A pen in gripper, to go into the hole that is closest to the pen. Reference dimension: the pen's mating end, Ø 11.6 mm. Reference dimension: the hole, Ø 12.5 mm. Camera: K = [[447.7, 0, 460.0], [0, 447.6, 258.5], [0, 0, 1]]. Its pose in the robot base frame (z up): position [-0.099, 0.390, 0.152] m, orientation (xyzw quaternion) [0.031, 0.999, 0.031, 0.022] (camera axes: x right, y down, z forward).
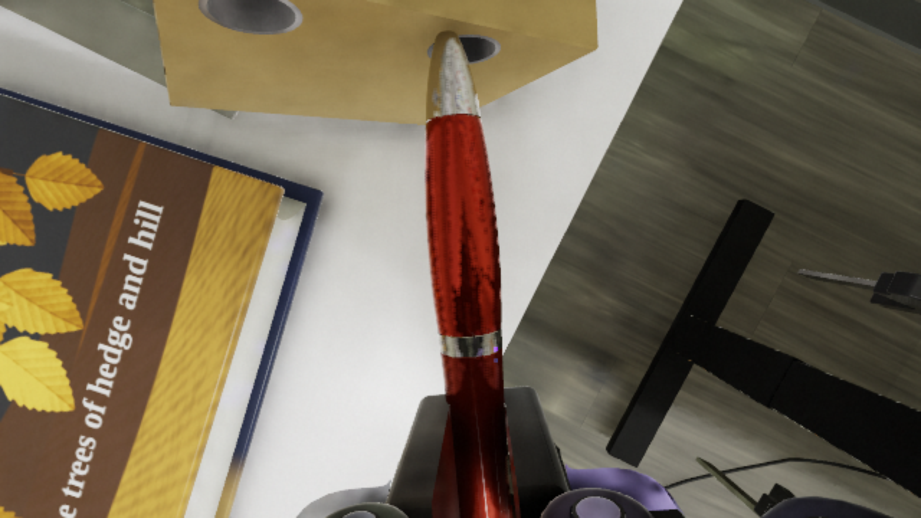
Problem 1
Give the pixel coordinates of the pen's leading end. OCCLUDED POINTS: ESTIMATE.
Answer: [446, 34]
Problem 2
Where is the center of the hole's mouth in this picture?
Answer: [463, 51]
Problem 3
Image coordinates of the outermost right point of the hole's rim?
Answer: [495, 48]
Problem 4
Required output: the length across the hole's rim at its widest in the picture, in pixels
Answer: 63
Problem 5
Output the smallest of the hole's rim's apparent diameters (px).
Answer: 25
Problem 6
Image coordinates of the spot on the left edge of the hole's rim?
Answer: [432, 53]
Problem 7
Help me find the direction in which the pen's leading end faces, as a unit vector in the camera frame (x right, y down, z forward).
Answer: [-0.08, -0.99, -0.08]
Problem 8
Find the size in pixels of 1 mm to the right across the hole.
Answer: 5.1
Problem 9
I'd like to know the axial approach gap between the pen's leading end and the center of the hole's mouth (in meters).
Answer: 0.0006
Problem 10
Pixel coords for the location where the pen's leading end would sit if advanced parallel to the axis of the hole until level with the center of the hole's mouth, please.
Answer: [446, 31]
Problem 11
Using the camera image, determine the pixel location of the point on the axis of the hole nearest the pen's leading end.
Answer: [464, 54]
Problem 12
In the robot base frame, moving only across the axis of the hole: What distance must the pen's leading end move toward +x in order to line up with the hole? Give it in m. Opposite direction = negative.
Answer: -0.0027
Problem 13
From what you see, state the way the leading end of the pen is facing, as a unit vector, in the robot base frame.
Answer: [0.01, -1.00, 0.02]
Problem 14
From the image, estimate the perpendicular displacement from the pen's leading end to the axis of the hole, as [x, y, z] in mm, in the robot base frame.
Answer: [-2.7, 0.0, -9.4]
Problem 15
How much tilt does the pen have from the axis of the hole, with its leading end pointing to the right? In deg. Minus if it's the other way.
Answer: -0.8
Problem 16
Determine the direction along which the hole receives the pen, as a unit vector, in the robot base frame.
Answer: [0.00, -1.00, 0.00]
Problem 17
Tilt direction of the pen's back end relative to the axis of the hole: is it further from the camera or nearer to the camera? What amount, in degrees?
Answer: 1.4° further
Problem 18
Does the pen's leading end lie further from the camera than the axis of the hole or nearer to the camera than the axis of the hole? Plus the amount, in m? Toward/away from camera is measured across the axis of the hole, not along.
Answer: 0.0093 m nearer
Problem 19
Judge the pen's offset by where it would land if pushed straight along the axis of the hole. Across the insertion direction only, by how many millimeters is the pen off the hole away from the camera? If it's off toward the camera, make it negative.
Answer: -9.3 mm
